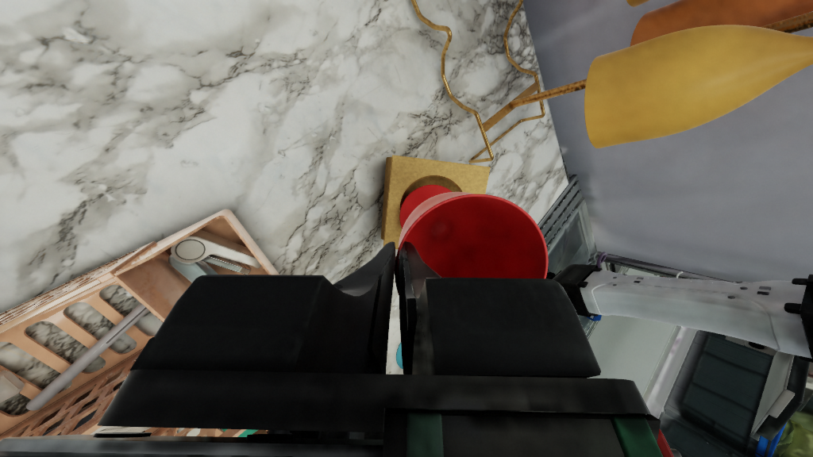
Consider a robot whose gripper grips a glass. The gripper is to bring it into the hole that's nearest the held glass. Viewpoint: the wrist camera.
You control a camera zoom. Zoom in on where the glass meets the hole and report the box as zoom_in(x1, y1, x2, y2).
zoom_in(360, 130, 510, 280)
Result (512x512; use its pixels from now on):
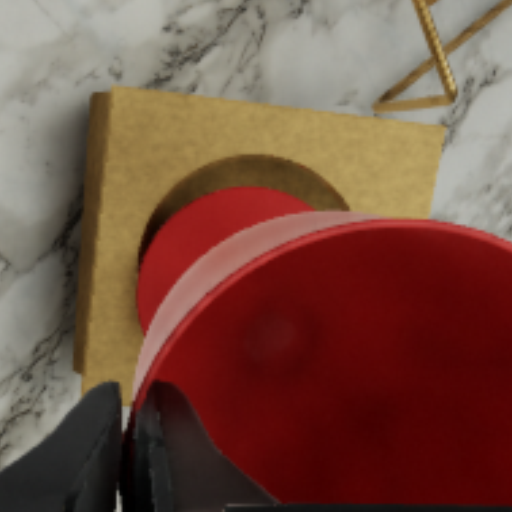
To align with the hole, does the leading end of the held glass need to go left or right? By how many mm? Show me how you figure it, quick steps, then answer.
Leading end at (244,296), hole at (251,271)
Gap along the axis ≈ 3.3 mm
Pushed straight in, it lands at (243,294)
Its miss has a component of 7.2 px left
Scale that way ≈ 2.81 px/mm
Offset = 7.2 / 2.81 = 2.6 mm
=> 2.6 mm right
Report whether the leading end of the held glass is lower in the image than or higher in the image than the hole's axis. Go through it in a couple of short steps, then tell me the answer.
Leading end at (244,296), hole at (251,271)
Gap along the axis ≈ 3.3 mm
Pushed straight in, it lands at (243,294)
Its miss has a component of 23.2 px toward the bottom of the picture
Scale that way ≈ 2.79 px/mm
Offset = 23.2 / 2.79 = 8.3 mm
=> lower
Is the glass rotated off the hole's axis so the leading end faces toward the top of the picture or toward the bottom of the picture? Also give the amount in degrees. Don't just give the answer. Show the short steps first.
Leading end at (244,296)
50 mm back along its center line: (267,326)
If it were straight, that would be at (266,326)
The difference has a component of 0.1 px toward the bottom of the picture
At about 3.32 px/mm, that's 0.1 / 3.32 = 0.0 mm
Its rear end leans asin(0.0 / 50) = 0° that way
=> 0°
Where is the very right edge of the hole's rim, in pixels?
(364,270)
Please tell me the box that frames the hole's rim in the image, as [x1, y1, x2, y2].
[137, 154, 364, 380]
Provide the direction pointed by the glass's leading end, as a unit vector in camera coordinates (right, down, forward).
[-0.04, -0.23, 0.97]
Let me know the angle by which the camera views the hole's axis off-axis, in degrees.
12
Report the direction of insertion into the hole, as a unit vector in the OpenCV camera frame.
[-0.03, -0.23, 0.97]
